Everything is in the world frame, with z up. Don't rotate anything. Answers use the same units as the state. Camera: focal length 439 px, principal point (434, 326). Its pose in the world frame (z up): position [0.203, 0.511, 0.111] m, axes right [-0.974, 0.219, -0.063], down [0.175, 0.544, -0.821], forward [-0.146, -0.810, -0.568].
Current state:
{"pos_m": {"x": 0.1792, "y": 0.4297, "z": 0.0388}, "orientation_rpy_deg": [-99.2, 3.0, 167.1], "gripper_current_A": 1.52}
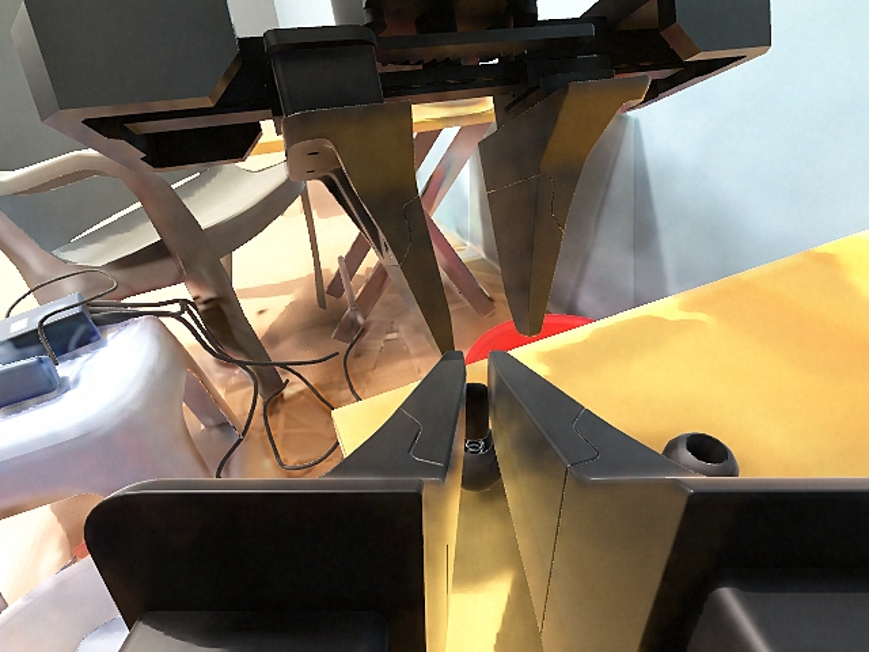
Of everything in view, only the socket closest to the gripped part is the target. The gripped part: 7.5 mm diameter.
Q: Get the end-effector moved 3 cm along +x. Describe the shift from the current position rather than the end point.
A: {"x": 0.0300, "y": 0.0000, "z": 0.0000}
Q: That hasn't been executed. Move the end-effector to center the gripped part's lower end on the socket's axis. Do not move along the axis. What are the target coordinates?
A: {"x": 0.1784, "y": 0.4279, "z": 0.0388}
